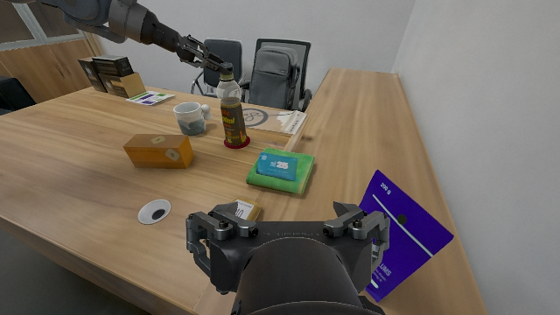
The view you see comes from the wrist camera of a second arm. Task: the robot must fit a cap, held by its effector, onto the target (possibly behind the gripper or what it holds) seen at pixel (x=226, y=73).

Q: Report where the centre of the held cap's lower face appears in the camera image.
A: (226, 69)

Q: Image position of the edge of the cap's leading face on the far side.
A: (225, 66)

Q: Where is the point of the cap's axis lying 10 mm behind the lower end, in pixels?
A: (225, 66)

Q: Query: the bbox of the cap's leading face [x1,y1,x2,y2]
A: [218, 66, 233, 73]

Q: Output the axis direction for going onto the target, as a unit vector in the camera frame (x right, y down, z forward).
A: [-0.01, 0.77, 0.63]

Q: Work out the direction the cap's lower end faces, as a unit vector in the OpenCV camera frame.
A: [-0.04, 0.69, 0.72]

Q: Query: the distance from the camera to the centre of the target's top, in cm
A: 62.1 cm

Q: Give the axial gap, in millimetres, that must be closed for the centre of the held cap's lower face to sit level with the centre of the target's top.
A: Can't tell exactly at this size: probably 0 to 38 mm. A closer look would help.

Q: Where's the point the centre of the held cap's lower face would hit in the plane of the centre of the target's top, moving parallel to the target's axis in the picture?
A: (226, 73)

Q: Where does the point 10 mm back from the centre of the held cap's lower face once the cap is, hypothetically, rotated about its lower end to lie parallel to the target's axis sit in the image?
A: (225, 66)

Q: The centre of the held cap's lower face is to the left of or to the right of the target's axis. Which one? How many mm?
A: Can't tell exactly from this view: probably between 7.0 mm left and 5.0 mm right. A closer look or another angle would help.

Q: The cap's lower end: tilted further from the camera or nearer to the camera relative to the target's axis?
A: Further
